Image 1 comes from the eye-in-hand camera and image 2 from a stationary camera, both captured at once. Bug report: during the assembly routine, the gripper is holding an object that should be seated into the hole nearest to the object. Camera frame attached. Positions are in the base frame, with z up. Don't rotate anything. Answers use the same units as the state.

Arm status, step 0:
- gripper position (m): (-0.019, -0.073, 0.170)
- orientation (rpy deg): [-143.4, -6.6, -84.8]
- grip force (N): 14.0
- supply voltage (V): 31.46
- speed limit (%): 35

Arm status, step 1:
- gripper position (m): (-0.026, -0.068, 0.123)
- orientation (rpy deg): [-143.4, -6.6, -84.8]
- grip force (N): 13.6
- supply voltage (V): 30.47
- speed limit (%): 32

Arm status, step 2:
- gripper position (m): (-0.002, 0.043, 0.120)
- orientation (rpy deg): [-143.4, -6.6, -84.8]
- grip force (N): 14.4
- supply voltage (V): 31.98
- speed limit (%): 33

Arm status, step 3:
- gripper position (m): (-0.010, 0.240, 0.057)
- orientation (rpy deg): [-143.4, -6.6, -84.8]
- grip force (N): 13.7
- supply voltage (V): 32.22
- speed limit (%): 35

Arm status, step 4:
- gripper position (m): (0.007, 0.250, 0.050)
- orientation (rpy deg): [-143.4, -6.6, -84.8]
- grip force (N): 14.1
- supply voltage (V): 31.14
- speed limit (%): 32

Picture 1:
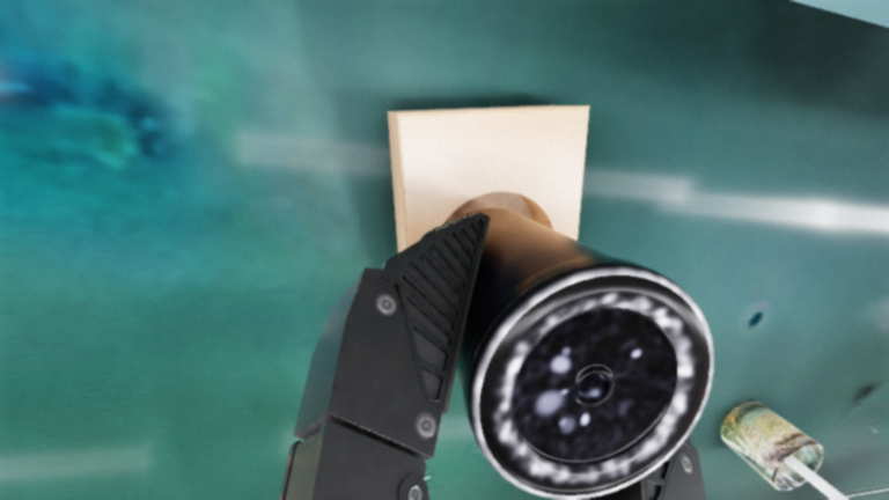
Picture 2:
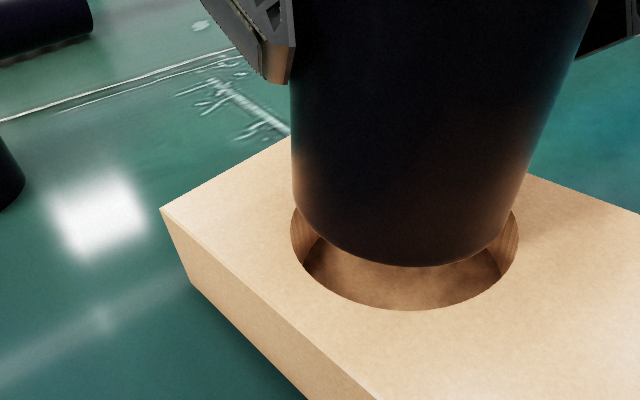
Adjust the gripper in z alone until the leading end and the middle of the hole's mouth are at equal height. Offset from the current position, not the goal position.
(0.000, 0.000, -0.005)
